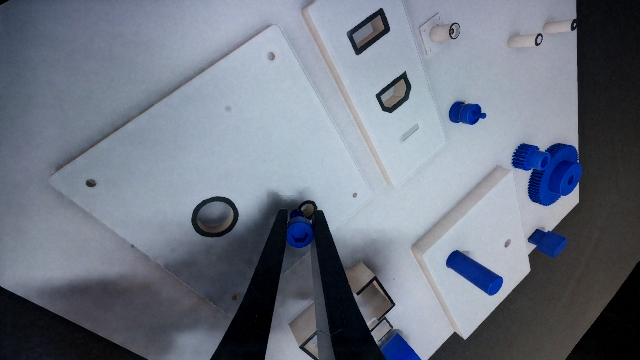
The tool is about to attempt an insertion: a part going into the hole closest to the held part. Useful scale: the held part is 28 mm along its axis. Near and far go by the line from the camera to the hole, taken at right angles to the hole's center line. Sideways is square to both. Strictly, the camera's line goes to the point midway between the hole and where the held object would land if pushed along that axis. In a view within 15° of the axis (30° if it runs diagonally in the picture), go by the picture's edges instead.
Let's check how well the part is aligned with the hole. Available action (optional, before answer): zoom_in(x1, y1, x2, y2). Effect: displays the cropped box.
zoom_in(260, 170, 360, 270)
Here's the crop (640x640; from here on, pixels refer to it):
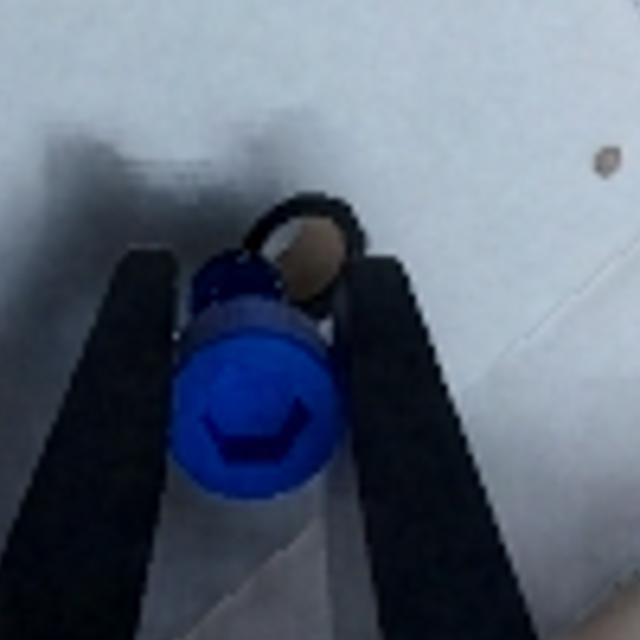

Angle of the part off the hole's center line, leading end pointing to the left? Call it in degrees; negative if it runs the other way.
-9

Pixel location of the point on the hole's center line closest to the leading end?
(315, 273)

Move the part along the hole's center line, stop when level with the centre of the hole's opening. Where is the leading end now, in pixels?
(225, 281)

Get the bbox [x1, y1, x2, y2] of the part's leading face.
[188, 247, 284, 340]

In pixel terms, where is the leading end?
(236, 294)

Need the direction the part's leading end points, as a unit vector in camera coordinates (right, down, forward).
[-0.11, -0.18, 0.98]

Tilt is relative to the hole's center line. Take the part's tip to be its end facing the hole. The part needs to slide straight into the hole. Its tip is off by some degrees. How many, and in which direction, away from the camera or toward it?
20 degrees, away from the camera.

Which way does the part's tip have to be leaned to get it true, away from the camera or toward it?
Toward

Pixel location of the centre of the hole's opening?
(303, 261)

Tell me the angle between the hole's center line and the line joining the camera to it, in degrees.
35°
